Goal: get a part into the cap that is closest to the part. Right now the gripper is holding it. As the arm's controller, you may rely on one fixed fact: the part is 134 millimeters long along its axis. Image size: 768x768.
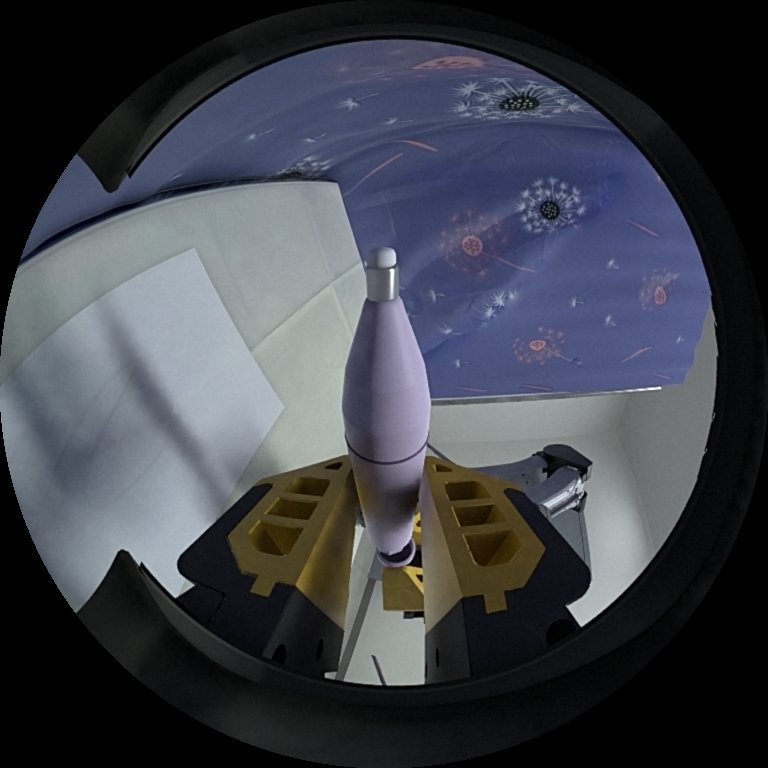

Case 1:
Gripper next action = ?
Tilt the part's rear end 5 deg down in the image, pivoting on its leading end. Move the part 3 mm right and 3 mm down in the image. Then push it straight in.
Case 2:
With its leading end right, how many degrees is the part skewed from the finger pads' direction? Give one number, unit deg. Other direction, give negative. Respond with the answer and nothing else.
0
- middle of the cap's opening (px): (395, 547)
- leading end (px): (390, 540)
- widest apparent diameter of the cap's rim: 34 px
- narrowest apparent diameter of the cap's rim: 31 px
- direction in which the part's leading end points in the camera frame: [0.03, 0.79, 0.61]
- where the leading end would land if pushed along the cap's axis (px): (390, 541)
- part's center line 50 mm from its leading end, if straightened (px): (388, 509)
